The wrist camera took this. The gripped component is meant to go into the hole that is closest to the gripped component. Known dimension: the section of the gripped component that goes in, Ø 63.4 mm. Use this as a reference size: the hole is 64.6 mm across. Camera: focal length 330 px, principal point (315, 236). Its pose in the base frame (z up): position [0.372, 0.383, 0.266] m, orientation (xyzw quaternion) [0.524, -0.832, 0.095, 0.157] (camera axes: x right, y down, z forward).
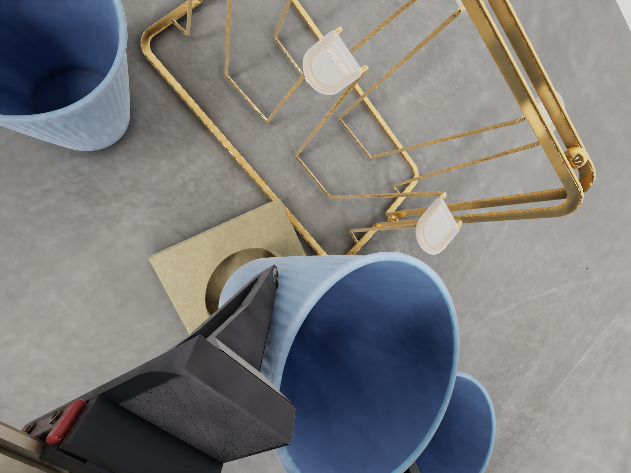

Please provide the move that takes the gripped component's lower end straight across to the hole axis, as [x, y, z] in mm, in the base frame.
[1.4, 0.7, 0.0]
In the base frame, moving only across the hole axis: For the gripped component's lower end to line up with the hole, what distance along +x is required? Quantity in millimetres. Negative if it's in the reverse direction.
1.4
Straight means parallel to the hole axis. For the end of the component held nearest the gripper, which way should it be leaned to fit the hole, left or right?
left
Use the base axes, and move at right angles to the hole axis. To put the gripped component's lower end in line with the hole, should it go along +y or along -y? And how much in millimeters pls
0.7 mm +y
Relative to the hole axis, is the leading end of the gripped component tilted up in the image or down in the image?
up
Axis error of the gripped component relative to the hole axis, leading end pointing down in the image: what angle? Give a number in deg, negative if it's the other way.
-3.0
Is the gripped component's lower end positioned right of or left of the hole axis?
right
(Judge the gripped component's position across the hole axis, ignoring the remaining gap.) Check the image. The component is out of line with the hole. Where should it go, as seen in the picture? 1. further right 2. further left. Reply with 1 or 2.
2
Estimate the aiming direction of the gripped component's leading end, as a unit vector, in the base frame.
[0.12, 0.14, -0.98]
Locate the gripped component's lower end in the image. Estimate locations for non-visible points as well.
(263, 302)
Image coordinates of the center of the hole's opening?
(255, 295)
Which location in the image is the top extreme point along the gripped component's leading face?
(264, 257)
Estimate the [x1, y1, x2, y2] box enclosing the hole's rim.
[205, 248, 300, 343]
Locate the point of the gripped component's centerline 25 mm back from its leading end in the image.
(281, 313)
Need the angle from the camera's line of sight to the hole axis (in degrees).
14.9
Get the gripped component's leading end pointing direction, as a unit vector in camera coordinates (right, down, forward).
[-0.52, -0.06, 0.85]
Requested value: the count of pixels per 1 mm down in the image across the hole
1.5
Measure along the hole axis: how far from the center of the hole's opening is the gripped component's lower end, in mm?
Can't tell exactly when looking along the axis: about 0 to 24 mm. A side view would settle it.
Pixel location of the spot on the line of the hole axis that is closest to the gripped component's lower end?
(261, 301)
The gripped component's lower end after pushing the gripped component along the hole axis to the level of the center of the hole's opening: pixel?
(256, 296)
